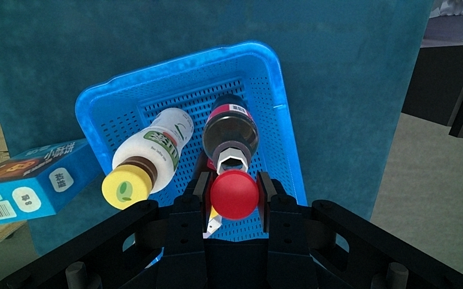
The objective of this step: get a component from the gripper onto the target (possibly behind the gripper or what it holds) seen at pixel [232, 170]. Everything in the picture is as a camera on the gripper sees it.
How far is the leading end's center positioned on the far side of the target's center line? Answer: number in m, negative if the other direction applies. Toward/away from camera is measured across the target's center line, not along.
0.0028
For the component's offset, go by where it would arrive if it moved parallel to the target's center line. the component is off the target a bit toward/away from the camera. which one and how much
away, 2.8 mm
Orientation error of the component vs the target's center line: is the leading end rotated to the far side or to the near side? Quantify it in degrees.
far side, 22 degrees
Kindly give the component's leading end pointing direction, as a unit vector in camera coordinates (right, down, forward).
[0.00, 0.04, 1.00]
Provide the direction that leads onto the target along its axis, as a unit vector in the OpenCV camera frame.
[-0.02, -0.34, 0.94]
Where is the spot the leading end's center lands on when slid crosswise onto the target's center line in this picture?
[233, 187]
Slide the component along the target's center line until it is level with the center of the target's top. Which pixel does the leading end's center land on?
[233, 173]
